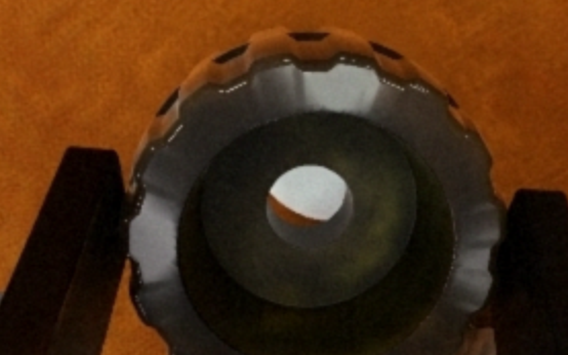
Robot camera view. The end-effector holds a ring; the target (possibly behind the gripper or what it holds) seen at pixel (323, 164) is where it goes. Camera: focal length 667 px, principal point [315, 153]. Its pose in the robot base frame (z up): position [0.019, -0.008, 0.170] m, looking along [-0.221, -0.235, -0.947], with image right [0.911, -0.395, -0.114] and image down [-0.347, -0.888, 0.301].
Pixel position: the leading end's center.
[306, 187]
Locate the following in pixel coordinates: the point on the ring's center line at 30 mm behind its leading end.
[317, 245]
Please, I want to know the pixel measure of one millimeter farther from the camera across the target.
4.7
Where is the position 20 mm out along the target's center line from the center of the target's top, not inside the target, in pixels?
[311, 200]
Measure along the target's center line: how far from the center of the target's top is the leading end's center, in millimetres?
7.9 mm
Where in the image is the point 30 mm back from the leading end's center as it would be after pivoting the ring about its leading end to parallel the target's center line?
[280, 256]
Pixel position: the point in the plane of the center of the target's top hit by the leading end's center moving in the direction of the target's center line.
[310, 173]
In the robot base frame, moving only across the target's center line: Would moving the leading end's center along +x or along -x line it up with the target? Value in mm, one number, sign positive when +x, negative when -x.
3.2
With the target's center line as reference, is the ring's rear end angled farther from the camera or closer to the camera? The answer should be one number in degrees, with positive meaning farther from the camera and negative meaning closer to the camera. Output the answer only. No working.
-6.8
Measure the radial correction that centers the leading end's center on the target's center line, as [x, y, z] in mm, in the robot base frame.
[3.2, 1.0, 0.0]
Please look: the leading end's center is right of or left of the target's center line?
left
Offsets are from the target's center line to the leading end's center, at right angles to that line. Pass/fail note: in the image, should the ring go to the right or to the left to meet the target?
To the right
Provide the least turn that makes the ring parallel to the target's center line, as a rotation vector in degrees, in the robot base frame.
[-1, -11, 0]
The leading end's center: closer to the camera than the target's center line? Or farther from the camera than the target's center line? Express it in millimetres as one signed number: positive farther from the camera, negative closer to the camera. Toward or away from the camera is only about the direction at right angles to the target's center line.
2.9
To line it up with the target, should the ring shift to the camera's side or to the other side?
the camera's side
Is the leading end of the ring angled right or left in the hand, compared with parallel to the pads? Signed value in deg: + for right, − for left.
-3.5
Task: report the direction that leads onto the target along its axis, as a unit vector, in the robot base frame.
[0.00, 0.00, -1.00]
